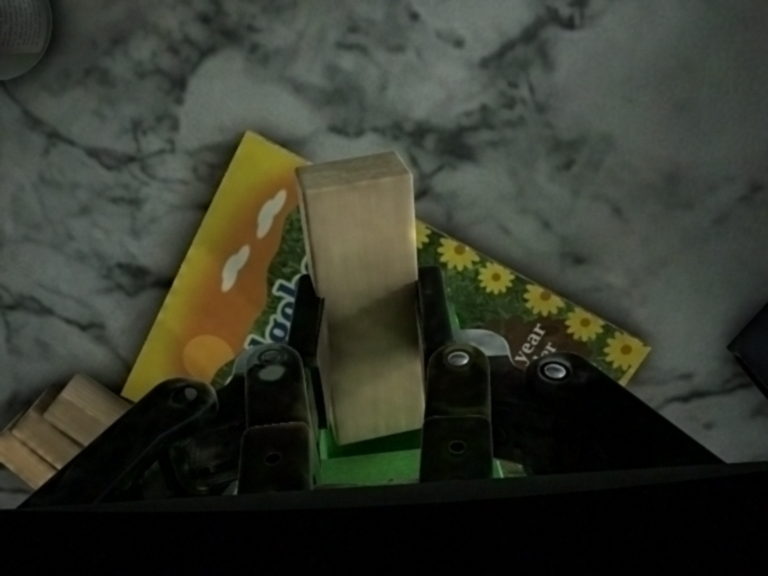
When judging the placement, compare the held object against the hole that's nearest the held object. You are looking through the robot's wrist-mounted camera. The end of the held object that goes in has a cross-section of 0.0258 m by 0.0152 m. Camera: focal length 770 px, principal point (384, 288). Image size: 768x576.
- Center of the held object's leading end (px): (376, 421)
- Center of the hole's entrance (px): (373, 435)
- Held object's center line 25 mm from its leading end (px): (367, 349)
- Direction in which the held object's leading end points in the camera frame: [0.09, 0.85, 0.52]
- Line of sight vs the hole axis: 61°
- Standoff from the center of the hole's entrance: 6.0 mm
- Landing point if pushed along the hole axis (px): (379, 439)
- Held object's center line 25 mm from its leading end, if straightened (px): (364, 339)

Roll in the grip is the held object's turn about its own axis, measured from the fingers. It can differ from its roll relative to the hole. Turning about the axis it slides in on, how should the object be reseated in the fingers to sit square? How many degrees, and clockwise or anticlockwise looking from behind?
12 degrees clockwise

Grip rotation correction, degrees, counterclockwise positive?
-12°

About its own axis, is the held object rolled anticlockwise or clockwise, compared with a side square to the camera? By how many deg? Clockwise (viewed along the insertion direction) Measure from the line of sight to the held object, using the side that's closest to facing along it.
7° anticlockwise

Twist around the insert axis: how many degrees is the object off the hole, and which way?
11°, counterclockwise

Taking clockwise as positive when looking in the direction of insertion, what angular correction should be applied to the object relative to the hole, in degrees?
11°

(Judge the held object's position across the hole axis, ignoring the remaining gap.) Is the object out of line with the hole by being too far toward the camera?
Yes

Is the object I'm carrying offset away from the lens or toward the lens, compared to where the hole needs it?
It's offset toward the lens.

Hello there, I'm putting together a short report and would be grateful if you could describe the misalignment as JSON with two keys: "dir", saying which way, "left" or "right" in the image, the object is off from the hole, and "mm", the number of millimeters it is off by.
{"dir": "right", "mm": 1.4}

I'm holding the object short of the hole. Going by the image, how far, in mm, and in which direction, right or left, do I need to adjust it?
1.4 mm, left

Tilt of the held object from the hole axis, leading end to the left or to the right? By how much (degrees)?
1° left

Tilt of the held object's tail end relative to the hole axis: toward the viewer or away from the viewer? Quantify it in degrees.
14° toward

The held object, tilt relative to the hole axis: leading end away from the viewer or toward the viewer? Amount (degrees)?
14° away
